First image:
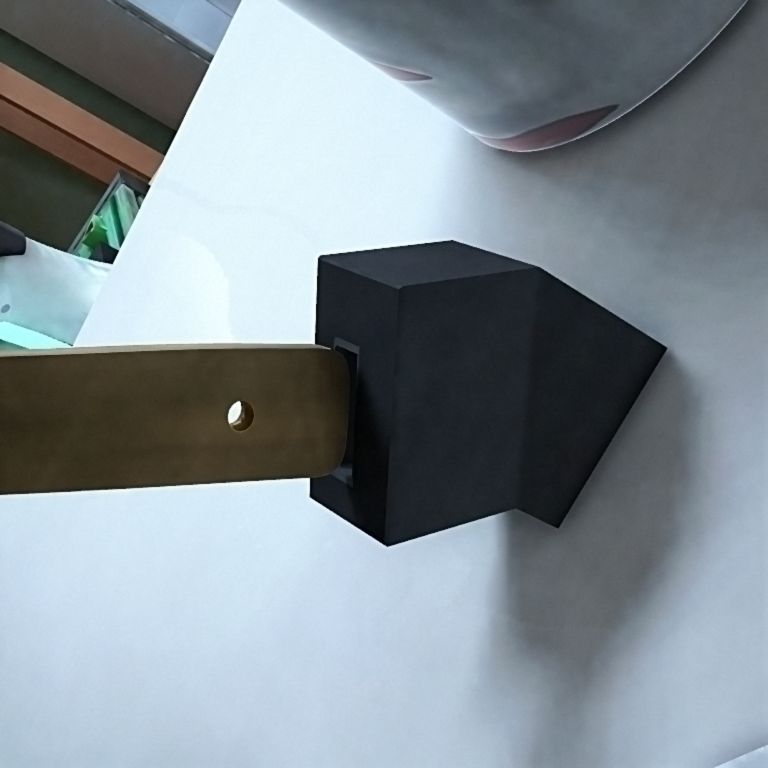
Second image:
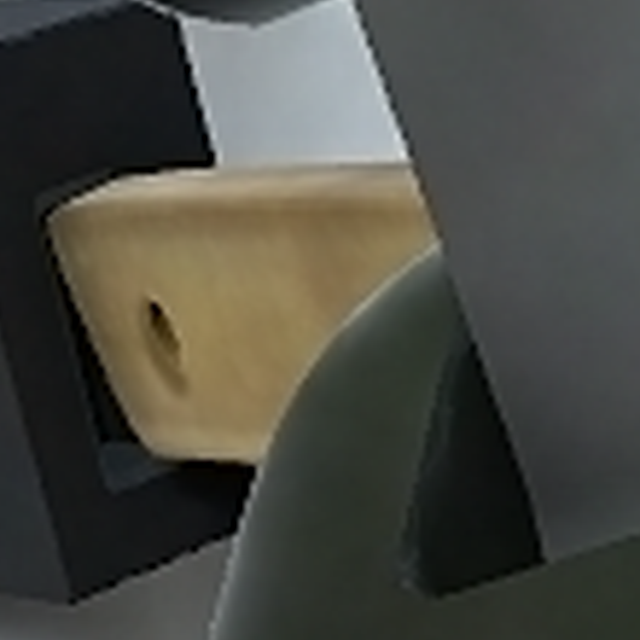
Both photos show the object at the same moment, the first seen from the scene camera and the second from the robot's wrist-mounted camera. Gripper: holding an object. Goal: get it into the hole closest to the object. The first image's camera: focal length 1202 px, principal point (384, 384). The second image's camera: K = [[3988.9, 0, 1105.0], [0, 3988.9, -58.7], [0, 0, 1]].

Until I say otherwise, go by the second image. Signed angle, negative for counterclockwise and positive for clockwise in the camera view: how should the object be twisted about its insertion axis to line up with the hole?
7°
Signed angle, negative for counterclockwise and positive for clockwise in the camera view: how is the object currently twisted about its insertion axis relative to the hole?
-7°
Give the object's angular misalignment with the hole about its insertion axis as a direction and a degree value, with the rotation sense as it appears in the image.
anticlockwise 7 deg
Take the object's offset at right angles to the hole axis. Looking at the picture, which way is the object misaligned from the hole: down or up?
Up
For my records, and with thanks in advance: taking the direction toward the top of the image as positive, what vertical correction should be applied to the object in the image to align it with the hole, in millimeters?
-1.1 mm
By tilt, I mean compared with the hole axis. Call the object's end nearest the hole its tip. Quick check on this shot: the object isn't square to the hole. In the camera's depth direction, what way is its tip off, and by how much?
Away from the camera, 11°
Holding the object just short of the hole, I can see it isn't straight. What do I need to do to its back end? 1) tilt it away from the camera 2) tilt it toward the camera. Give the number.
1
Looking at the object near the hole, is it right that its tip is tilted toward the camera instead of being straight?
No
